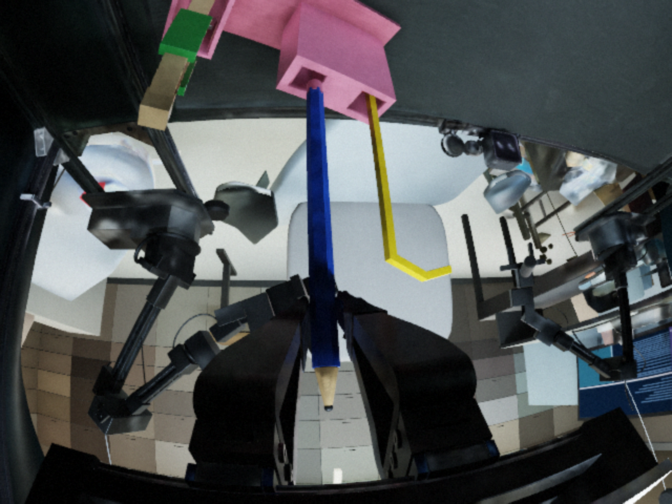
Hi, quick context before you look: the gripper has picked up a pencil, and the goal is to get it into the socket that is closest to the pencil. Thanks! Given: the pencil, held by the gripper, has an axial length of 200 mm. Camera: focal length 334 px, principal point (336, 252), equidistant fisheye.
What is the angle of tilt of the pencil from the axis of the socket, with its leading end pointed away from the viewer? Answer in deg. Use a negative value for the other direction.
5
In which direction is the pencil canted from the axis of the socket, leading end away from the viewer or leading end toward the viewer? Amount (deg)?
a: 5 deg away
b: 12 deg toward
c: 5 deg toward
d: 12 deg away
a
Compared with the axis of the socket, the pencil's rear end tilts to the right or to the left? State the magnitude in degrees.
Right, 1 deg
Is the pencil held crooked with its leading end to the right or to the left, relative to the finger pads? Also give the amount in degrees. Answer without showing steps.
0 deg
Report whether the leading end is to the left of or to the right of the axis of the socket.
Right
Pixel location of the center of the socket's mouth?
(307, 80)
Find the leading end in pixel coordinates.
(314, 84)
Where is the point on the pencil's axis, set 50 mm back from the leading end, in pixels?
(315, 131)
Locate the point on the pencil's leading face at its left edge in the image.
(306, 84)
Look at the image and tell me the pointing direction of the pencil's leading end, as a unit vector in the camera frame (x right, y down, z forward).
[-0.06, -0.89, 0.45]
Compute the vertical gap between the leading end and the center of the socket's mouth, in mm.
4.6 mm
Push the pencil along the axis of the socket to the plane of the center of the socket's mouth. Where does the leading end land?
(314, 80)
